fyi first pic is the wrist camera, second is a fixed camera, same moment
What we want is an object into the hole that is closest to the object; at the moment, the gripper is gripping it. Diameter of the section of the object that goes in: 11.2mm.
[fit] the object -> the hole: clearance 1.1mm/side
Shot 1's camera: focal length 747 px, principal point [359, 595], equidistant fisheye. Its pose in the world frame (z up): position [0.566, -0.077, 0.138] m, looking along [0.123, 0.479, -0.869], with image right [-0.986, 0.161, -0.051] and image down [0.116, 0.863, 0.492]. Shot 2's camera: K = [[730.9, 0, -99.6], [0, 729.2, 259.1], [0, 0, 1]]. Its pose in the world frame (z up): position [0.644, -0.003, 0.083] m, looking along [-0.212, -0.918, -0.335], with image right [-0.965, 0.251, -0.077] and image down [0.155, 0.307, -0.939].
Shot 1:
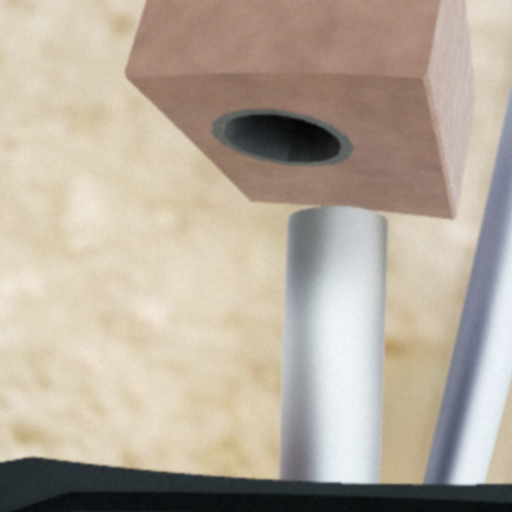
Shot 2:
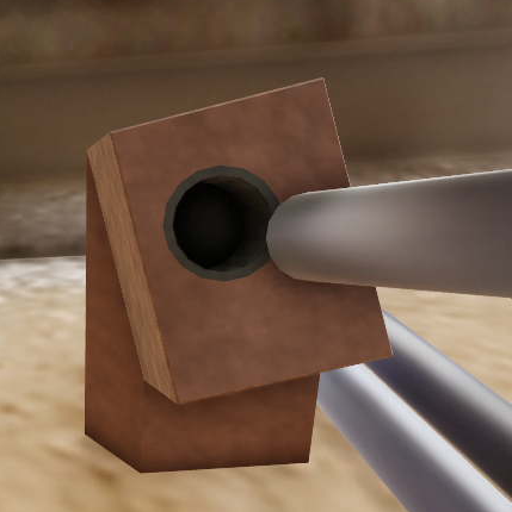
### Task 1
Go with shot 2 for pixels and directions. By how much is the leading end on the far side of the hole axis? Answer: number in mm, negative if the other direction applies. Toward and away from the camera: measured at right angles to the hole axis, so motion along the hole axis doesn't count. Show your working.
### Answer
Shot 2: leading end at [309, 236], hole at [222, 223]
Shot 1: leading end at [337, 220], hole at [282, 139]
Let g be the gap along the axis, d the offset away from shot 2's camera, and s the offset downward in shot 2
s ≈ 2.5 mm
In shot 2 it looks 10.0 mm out along the axis: 0.32 g + 0.95 d - 0.03 s = 10.0
In shot 1 it looks 8.1 mm out along the axis: 0.92 g - 0.07 d + 0.38 s = 8.1
Solving: g = 8.4 mm, d = 7.8 mm
So: 7.8
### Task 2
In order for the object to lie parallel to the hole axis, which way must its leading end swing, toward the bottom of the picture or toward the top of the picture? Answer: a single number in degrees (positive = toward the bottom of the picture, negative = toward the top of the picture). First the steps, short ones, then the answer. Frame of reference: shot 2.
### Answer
Leading end at [309, 236]
20 mm back along its center line: [428, 235]
If it were straight, that would be at [401, 233]
The difference has a component of 2.6 px toward the bottom of the picture
At about 9.88 px/mm, that's 2.6 / 9.88 = 0.3 mm
Its rear end leans asin(0.3 / 20) = 1° that way, so its leading end points toward the top of the picture
So: 1
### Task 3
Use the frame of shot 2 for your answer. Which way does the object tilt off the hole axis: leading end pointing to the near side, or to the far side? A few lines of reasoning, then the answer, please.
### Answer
Leading end at [309, 236]
20 mm back along its center line: [428, 235]
If it were straight, that would be at [401, 233]
The difference has a component of 28.1 px to the far side
At about 10.48 px/mm, that's 28.1 / 10.48 = 2.7 mm
Its rear end leans asin(2.7 / 20) = 8° that way, so its leading end points to the near side
So: near side
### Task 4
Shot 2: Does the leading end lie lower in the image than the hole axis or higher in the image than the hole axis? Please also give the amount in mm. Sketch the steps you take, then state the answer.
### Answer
Leading end at [309, 236], hole at [222, 223]
Gap along the axis ≈ 8.4 mm
Pushed straight in, it lands at [280, 237]
Its miss has a component of 17.5 px toward the bottom of the picture
Scale that way ≈ 7.12 px/mm
Offset = 17.5 / 7.12 = 2.5 mm
So: lower, 2.5 mm
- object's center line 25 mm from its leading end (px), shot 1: [330, 436]
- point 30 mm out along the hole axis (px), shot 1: [233, 392]
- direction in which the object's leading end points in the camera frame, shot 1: [0.03, -0.98, -0.20]
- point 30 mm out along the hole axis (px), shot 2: [328, 213]
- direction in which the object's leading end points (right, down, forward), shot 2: [-0.05, -0.02, 1.00]
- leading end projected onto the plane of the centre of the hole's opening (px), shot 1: [350, 156]
